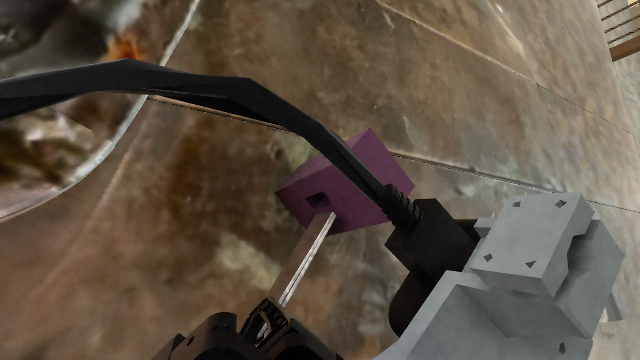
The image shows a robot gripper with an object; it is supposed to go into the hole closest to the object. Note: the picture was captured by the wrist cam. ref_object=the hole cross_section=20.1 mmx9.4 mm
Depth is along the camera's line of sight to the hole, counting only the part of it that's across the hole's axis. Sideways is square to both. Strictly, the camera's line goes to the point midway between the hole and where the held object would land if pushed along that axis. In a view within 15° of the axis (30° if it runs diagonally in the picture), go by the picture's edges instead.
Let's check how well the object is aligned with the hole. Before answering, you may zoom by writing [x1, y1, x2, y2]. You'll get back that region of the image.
[200, 150, 360, 310]
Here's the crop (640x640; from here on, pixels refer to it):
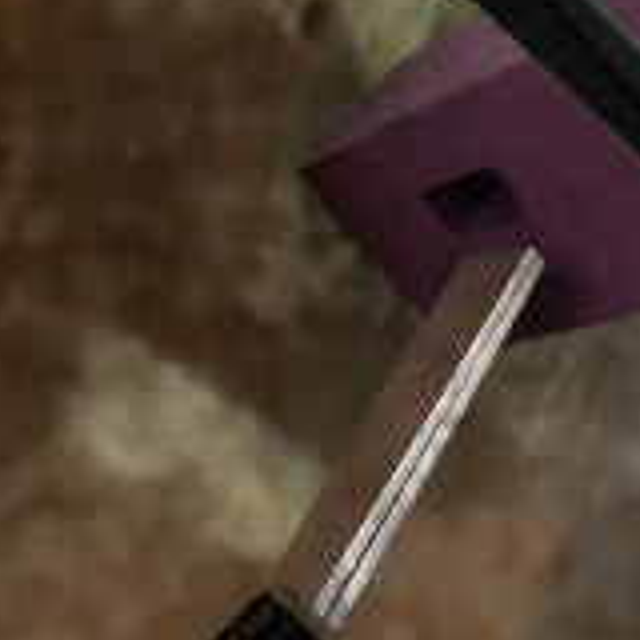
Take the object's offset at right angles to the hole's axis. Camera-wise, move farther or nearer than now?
Farther
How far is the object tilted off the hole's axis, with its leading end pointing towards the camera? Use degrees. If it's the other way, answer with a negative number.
0.7
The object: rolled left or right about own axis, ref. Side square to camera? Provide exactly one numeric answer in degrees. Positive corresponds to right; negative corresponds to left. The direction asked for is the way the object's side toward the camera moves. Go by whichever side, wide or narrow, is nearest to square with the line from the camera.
33.4
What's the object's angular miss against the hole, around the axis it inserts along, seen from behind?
9.7 degrees clockwise
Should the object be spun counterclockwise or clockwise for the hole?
Counterclockwise
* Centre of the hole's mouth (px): (473, 203)
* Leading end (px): (505, 258)
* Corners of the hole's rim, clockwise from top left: (418, 194), (491, 164), (531, 212), (456, 238)
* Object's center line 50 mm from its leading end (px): (335, 547)
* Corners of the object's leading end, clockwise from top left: (463, 253), (533, 244), (549, 263), (478, 271)
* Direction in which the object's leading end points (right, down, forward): [0.45, -0.69, 0.57]
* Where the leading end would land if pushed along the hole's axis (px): (529, 228)
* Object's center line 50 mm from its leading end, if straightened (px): (296, 516)
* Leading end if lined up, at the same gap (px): (448, 232)
